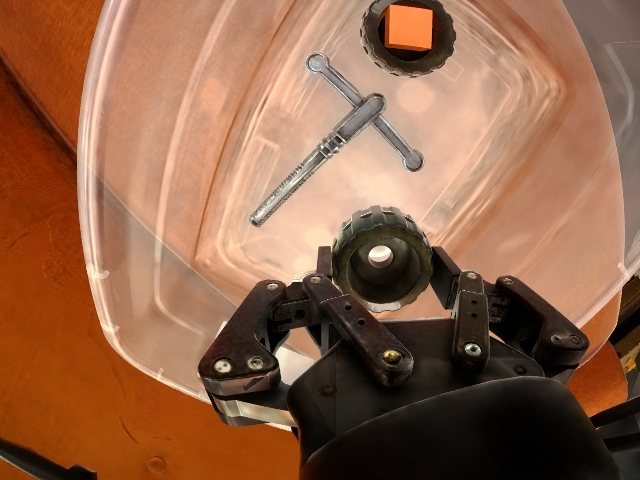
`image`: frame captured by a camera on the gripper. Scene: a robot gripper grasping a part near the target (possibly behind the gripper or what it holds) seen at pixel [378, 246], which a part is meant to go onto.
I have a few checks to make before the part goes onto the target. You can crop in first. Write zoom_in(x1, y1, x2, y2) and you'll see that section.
zoom_in(290, 170, 420, 300)
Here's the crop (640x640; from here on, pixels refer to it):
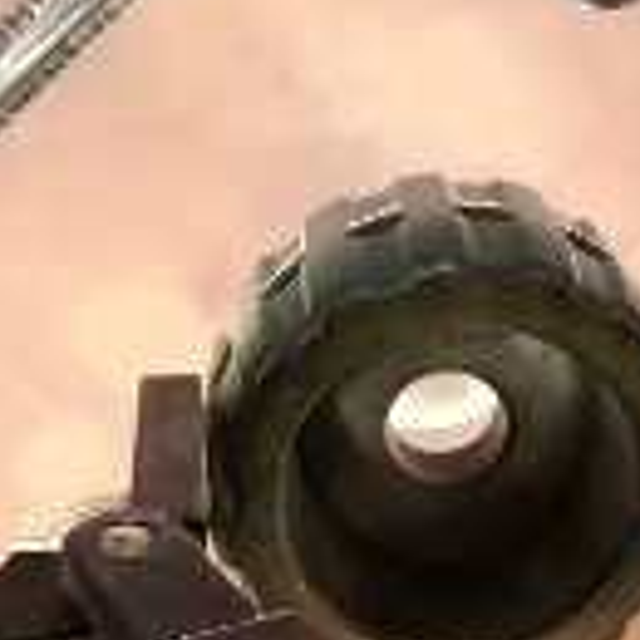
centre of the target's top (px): [436, 375]
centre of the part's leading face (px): [439, 396]
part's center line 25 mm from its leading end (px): [458, 484]
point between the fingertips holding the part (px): [435, 436]
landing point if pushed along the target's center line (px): [424, 319]
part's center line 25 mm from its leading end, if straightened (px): [461, 518]
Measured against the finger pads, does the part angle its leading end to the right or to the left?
right
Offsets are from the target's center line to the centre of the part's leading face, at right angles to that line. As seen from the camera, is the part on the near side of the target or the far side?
near
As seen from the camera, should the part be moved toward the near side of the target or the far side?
far
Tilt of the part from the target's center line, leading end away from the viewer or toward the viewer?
away
